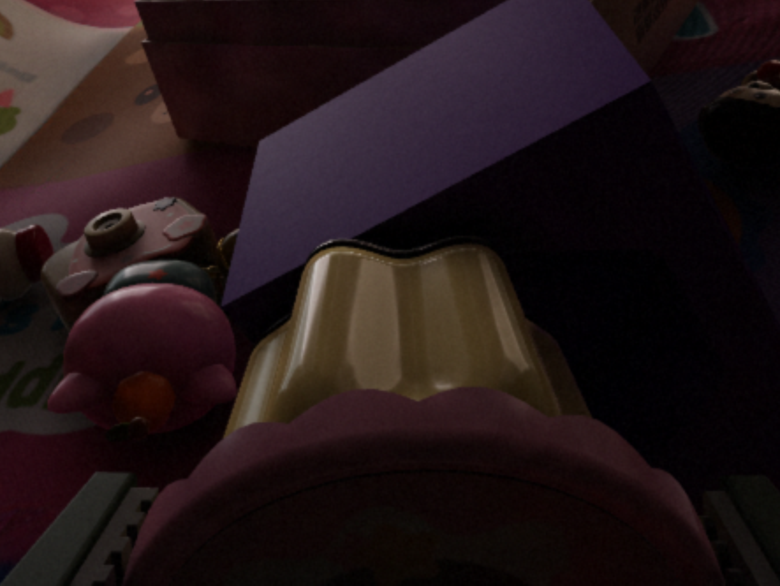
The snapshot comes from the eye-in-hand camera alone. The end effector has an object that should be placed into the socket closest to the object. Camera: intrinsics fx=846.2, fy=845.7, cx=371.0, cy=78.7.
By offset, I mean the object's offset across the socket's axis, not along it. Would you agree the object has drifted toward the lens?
Yes
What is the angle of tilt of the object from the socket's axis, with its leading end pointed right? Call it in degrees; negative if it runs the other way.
1
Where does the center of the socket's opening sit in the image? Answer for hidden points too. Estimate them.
(550, 381)
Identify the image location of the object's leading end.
(404, 344)
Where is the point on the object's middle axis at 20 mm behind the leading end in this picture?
(411, 464)
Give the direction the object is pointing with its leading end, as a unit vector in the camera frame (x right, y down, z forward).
[0.00, -0.42, 0.91]
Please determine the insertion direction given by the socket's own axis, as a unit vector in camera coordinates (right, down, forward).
[-0.01, -0.40, 0.92]
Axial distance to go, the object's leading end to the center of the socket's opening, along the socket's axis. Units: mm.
2.4 mm
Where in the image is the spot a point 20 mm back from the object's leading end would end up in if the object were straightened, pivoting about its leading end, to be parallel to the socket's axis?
(412, 462)
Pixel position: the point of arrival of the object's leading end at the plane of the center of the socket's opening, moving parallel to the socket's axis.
(403, 332)
